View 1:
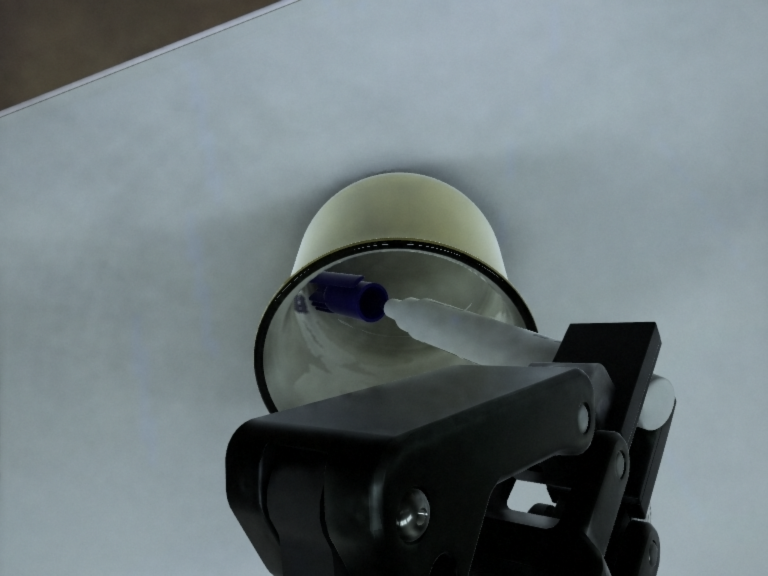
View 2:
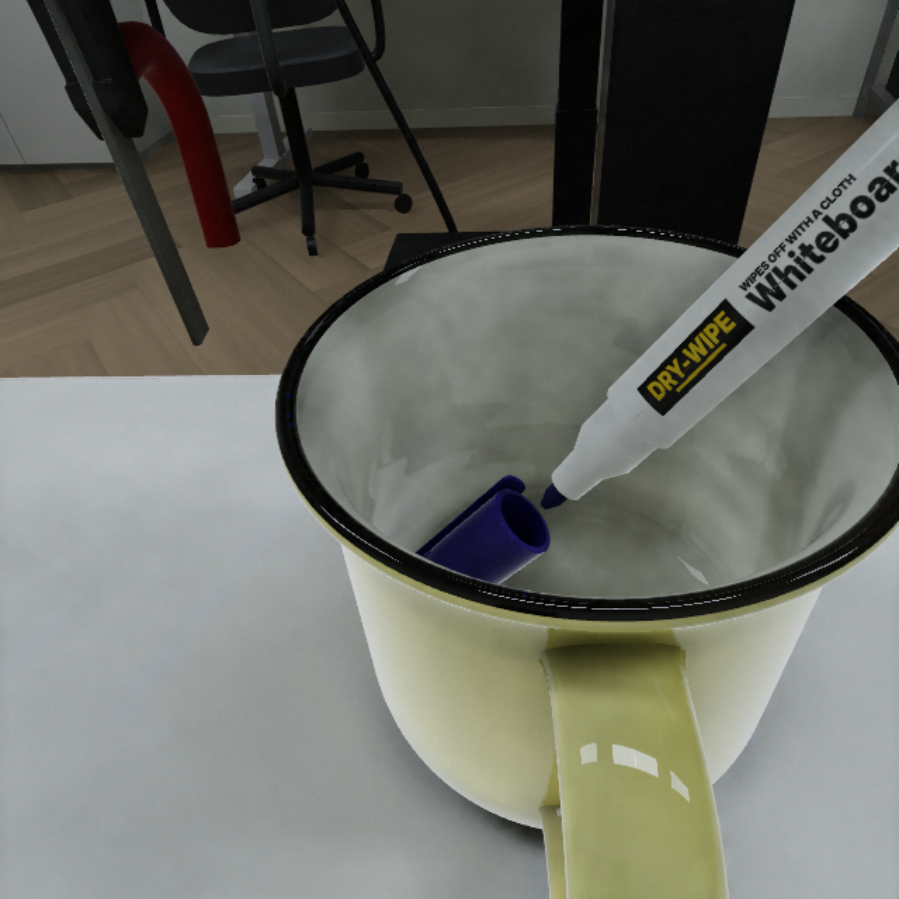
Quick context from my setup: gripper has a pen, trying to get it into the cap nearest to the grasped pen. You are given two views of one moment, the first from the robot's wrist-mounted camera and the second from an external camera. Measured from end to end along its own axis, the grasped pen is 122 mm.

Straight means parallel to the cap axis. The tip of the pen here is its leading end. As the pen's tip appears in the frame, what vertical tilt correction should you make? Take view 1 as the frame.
Tip tilted down
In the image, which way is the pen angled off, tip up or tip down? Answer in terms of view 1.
Tip up
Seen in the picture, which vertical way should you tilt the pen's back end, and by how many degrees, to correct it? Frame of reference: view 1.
Up, 5.0°
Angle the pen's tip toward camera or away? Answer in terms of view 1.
toward
